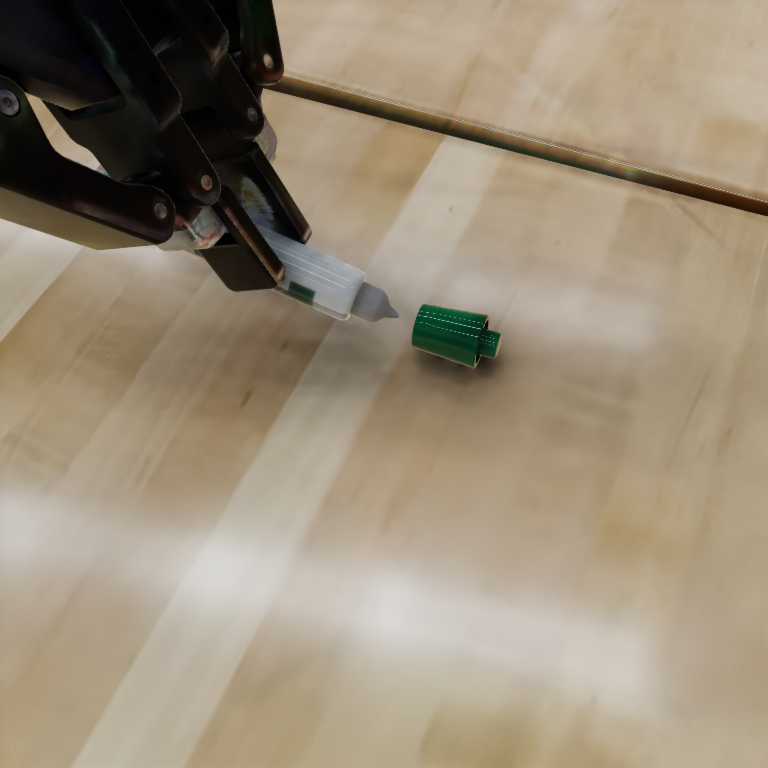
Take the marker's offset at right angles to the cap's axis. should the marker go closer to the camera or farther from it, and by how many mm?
farther from the camera, 6.0 mm
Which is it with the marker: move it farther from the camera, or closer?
Move it farther from the camera, 6.0 mm.
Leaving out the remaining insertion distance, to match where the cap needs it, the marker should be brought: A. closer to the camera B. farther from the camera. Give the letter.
B
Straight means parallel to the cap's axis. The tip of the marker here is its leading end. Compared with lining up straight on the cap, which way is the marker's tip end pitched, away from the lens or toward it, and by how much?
Away from the lens, 11°
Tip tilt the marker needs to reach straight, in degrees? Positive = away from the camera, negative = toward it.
-11°
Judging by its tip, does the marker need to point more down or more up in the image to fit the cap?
up
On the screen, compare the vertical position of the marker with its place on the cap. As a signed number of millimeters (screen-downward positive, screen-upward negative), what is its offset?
-1.1 mm
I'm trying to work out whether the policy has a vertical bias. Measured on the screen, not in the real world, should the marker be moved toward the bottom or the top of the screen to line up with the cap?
Bottom
